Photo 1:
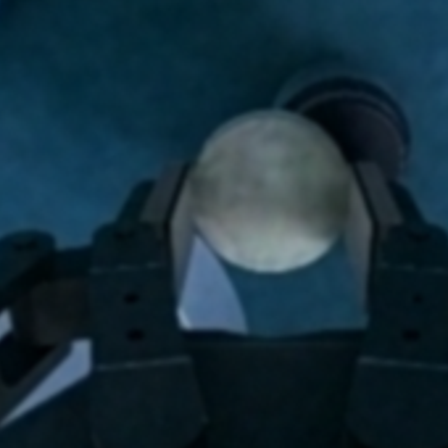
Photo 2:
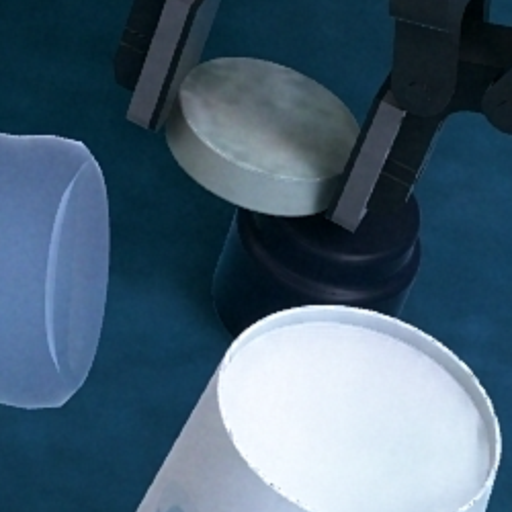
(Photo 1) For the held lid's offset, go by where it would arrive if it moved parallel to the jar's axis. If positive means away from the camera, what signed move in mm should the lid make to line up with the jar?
-2.4 mm

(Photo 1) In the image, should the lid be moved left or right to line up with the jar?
Right

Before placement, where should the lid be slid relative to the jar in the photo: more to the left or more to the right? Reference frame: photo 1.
It should be slid more to the right.

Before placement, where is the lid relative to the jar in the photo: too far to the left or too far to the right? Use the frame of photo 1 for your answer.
It's too far to the left.

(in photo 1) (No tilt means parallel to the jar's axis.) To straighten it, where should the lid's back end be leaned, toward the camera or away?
It should be leaned away from the camera.

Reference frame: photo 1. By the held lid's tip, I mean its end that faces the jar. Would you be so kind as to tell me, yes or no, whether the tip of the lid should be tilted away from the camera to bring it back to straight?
No

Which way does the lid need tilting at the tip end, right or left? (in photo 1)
Right
